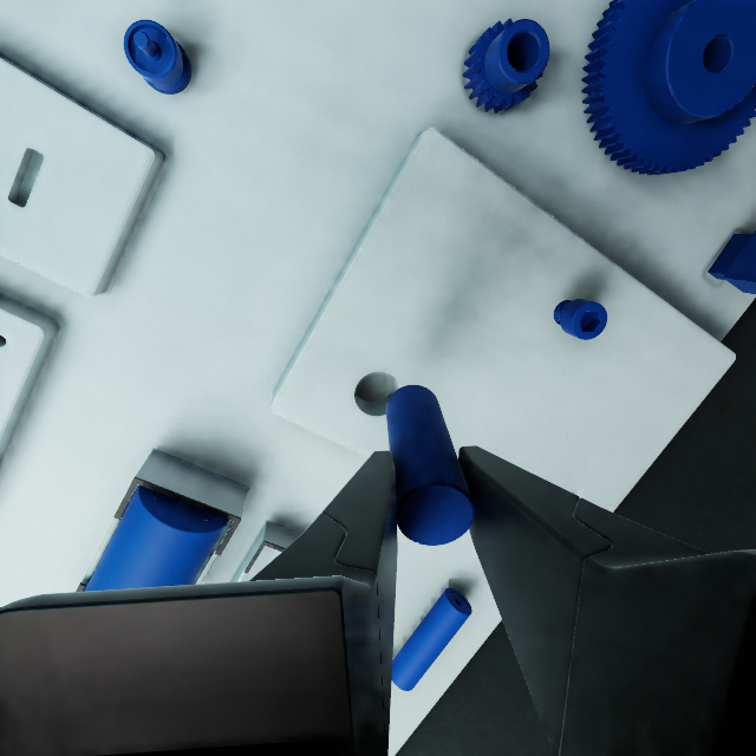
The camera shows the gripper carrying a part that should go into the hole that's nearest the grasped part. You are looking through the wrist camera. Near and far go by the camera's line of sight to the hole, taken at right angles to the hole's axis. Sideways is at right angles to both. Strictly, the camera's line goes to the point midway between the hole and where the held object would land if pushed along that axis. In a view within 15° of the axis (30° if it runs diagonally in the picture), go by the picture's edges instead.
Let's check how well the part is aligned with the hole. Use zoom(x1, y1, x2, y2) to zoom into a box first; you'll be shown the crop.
zoom(260, 270, 540, 550)
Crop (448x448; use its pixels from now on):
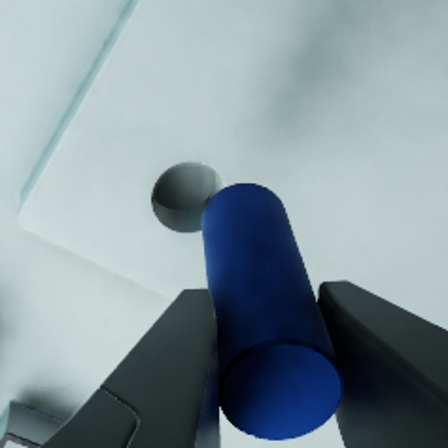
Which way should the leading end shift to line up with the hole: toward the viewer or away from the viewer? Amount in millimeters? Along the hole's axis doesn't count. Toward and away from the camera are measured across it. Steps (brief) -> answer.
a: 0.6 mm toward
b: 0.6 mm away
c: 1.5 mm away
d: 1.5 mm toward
Leading end at (243, 220), hole at (189, 198)
Gap along the axis ≈ 25.3 mm
Pushed straight in, it lands at (219, 176)
Its miss has a component of 6.2 px toward the viewer
Scale that way ≈ 4.17 px/mm
Offset = 6.2 / 4.17 = 1.5 mm
Answer: c
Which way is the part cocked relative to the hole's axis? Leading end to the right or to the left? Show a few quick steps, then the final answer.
Leading end at (243, 220)
30 mm back along its center line: (263, 309)
If it were straight, that would be at (286, 297)
The difference has a component of 26.5 px to the left
At about 6.63 px/mm, that's 26.5 / 6.63 = 4.0 mm
Its rear end leans asin(4.0 / 30) = 8° that way, so its leading end points to the right
Answer: right
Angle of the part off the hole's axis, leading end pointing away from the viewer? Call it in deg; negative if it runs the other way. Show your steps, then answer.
Leading end at (243, 220)
30 mm back along its center line: (263, 309)
If it were straight, that would be at (286, 297)
The difference has a component of 1.8 px away from the viewer
At about 5.71 px/mm, that's 1.8 / 5.71 = 0.3 mm
Its rear end leans asin(0.3 / 30) = 1° that way, so its leading end points toward the viewer
Answer: -1
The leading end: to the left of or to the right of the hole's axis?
right
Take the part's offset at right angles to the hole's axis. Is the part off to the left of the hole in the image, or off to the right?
It's off to the right.
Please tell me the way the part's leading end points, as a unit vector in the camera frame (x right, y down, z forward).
[-0.03, -0.38, 0.92]
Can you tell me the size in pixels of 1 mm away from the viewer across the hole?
4.2
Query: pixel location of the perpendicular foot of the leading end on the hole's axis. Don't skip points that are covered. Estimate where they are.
(208, 245)
